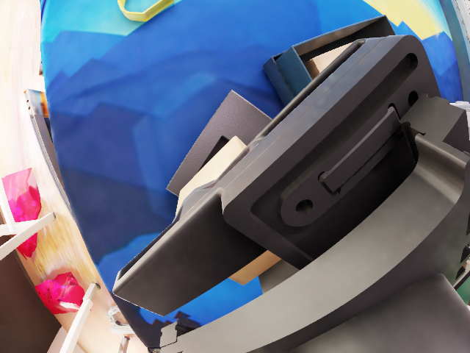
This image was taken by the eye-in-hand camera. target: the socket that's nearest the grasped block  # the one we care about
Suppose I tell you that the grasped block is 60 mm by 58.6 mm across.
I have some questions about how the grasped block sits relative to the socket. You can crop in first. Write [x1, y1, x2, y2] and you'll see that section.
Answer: [150, 90, 360, 300]
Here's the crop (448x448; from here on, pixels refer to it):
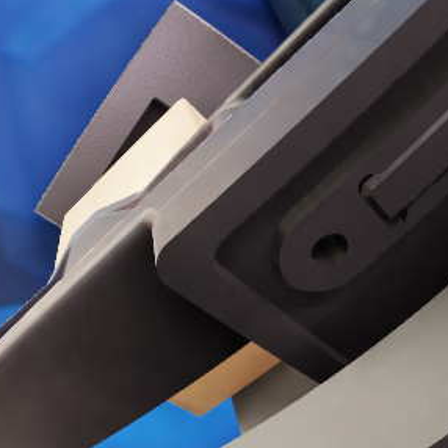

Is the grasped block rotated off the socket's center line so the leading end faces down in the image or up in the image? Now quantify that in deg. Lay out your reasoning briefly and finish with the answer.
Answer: Leading end at (179, 209)
10 mm back along its center line: (183, 223)
If it were straight, that would be at (183, 216)
The difference has a component of 6.8 px down in the image
At about 2.82 px/mm, that's 6.8 / 2.82 = 2.4 mm
Its tail end leans asin(2.4 / 10) = 14° that way, so its leading end points up in the image
So: 14 degrees up

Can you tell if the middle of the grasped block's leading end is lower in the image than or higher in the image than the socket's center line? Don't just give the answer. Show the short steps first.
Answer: Leading end at (179, 209), socket at (171, 190)
Gap along the axis ≈ 47.2 mm
Pushed straight in, it lands at (164, 183)
Its miss has a component of 6.9 px up in the image
Scale that way ≈ 2.13 px/mm
Offset = 6.9 / 2.13 = 3.2 mm
So: Higher

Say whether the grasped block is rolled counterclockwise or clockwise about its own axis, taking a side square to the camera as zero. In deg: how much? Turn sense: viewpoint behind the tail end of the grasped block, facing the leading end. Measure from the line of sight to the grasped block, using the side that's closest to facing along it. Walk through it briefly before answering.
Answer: Across its leading end, its midline runs from (123, 261) to (240, 153)
Square to the camera, that would run from (99, 229) to (259, 189)
So it's rolled about 32° counterclockwise
So: 32 degrees counterclockwise

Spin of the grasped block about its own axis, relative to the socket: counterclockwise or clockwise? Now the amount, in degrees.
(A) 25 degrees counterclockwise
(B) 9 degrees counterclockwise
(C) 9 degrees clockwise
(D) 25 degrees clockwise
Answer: C

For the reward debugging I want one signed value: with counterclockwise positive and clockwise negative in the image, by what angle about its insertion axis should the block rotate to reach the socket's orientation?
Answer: 9°

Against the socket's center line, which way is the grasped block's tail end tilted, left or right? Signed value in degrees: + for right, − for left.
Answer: -1

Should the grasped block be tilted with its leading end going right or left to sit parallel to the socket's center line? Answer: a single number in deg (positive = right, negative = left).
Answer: -1
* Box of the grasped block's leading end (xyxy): [63, 96, 289, 299]
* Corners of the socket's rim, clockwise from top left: (154, 96), (261, 170), (187, 276), (78, 211)
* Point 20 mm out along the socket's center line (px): (177, 200)
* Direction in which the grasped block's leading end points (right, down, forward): [-0.12, -0.43, 0.89]
